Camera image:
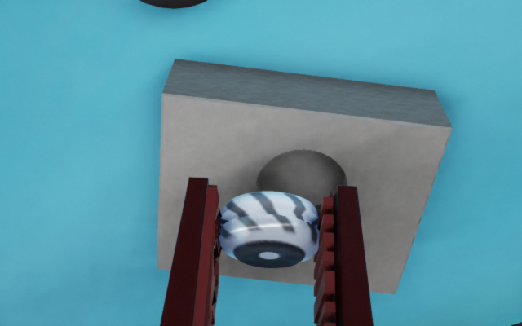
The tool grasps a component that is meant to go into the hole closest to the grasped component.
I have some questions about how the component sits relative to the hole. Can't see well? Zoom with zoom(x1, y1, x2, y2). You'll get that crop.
zoom(150, 70, 400, 320)
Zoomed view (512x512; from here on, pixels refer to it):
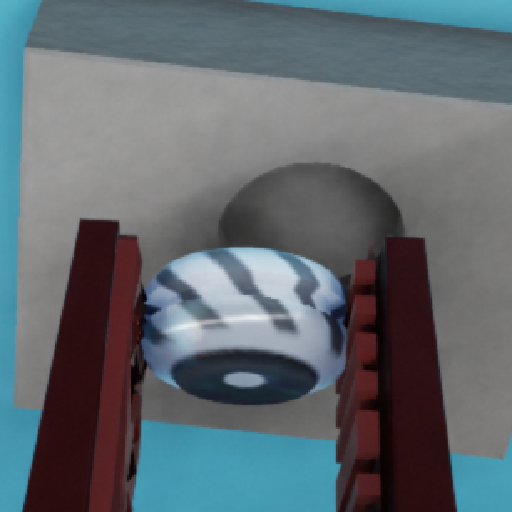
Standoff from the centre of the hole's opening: 18.9 mm
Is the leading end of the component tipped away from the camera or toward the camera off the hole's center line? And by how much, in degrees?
Toward, 27 degrees
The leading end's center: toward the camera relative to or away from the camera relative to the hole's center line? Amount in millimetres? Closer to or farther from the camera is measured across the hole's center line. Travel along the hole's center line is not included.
Toward, 8.8 mm
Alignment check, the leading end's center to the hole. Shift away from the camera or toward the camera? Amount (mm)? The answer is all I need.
Away, 8.8 mm
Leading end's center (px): (248, 277)
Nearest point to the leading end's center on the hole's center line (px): (315, 339)
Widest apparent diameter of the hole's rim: 189 px
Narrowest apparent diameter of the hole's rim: 152 px
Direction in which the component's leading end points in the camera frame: [0.04, -0.86, 0.50]
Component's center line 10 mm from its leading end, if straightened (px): (246, 336)
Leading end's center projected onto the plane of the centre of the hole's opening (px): (250, 184)
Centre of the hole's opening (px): (310, 242)
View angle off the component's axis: 64 degrees
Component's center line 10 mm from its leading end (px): (244, 362)
